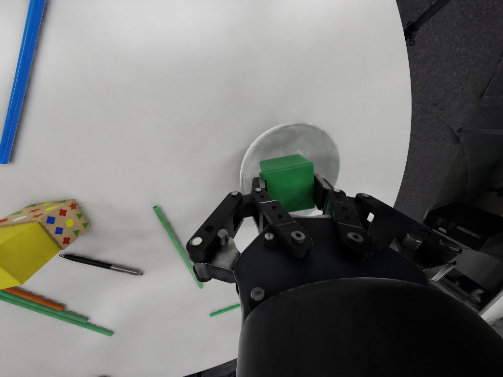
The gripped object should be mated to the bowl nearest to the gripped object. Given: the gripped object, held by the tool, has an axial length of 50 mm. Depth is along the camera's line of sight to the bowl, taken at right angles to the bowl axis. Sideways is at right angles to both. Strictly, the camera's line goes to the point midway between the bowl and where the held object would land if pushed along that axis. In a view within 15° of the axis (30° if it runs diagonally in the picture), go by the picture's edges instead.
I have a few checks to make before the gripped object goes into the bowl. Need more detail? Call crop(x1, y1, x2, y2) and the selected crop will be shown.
crop(140, 40, 360, 260)
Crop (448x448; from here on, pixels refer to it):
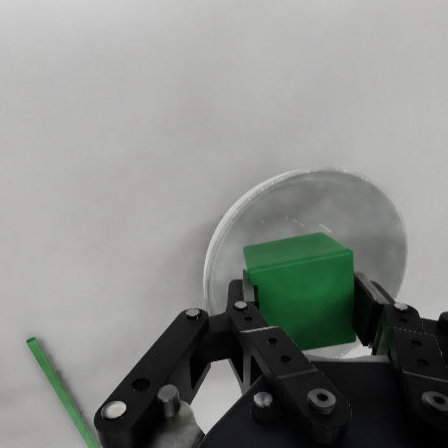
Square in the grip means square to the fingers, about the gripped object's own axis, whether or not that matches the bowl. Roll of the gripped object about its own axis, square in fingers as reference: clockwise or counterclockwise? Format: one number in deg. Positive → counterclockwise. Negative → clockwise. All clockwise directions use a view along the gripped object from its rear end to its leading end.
11
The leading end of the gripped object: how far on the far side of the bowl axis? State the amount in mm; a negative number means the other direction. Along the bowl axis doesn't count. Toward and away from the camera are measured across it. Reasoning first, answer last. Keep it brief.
Leading end at (287, 276), bowl at (311, 285)
Gap along the axis ≈ 12.0 mm
Pushed straight in, it lands at (279, 270)
Its miss has a component of 33.5 px toward the camera
Scale that way ≈ 1.23 px/mm
Offset = 33.5 / 1.23 = 27.2 mm
Answer: -27.2
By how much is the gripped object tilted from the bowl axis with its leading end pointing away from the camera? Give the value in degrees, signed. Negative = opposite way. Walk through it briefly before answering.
Leading end at (287, 276)
50 mm back along its center line: (305, 308)
If it were straight, that would be at (327, 311)
The difference has a component of 17.4 px toward the camera
At about 1.62 px/mm, that's 17.4 / 1.62 = 10.7 mm
Its rear end leans asin(10.7 / 50) = 12° that way, so its leading end points away from the camera
Answer: 12
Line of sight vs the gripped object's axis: 21°
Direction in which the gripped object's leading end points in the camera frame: [0.01, -0.38, 0.92]
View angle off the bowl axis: 36°
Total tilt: 14°
